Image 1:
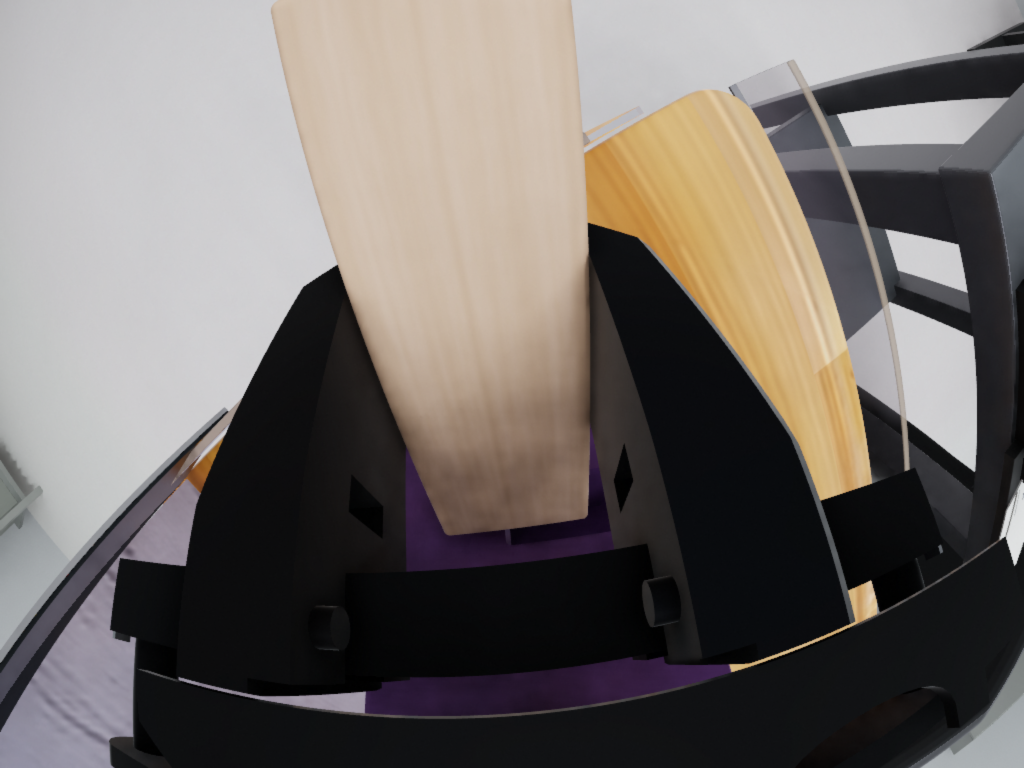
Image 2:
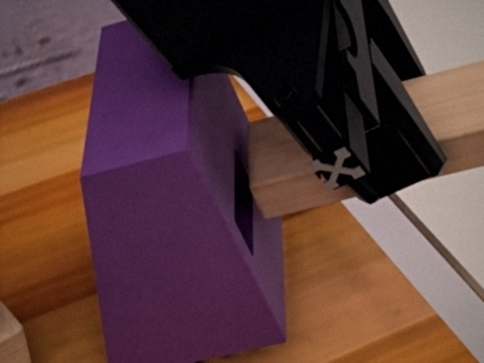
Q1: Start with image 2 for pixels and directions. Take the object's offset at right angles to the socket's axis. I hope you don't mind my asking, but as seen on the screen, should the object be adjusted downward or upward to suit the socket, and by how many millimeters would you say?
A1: Downward, 8.2 mm

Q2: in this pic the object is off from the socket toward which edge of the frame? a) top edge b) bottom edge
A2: a

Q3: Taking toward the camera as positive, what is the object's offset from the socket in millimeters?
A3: -9.6 mm

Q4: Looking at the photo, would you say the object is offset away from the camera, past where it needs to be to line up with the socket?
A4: Yes
